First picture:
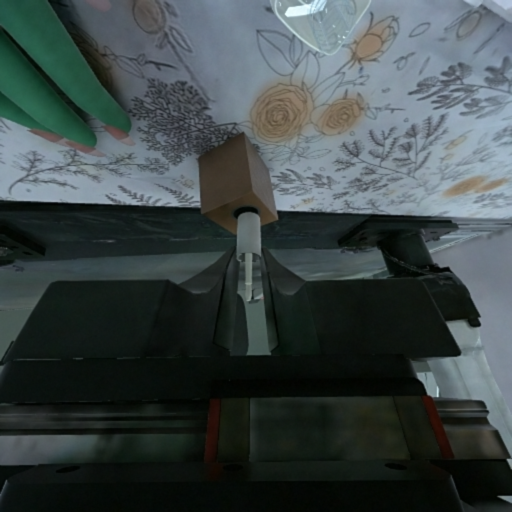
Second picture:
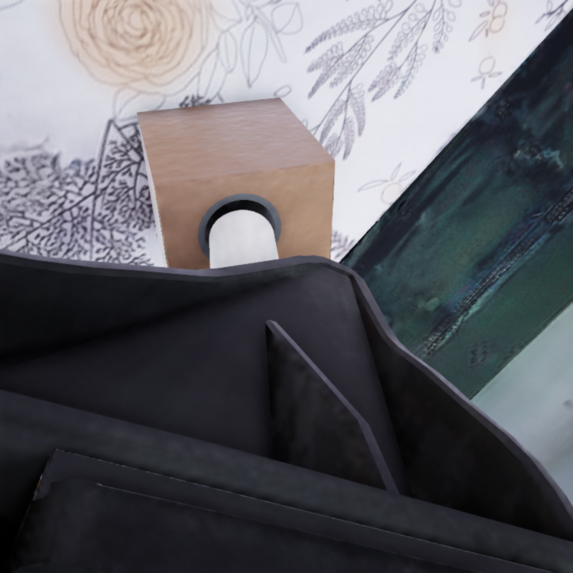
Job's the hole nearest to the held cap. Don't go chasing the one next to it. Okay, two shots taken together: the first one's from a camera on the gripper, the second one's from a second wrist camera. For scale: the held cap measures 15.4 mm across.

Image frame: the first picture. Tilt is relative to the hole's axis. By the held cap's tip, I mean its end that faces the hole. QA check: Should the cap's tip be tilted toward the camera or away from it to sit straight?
The tip should be tilted 7.2° toward the camera.

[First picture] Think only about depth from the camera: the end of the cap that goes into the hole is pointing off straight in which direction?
Away from the camera

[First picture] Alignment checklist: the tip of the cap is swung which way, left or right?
right

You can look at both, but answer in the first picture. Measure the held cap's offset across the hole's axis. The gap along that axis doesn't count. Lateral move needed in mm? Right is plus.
-1.7 mm

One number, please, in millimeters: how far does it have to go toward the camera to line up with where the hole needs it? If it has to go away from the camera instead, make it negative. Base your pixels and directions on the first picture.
-1.6 mm

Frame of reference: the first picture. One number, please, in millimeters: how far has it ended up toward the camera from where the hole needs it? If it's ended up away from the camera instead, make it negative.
+1.6 mm
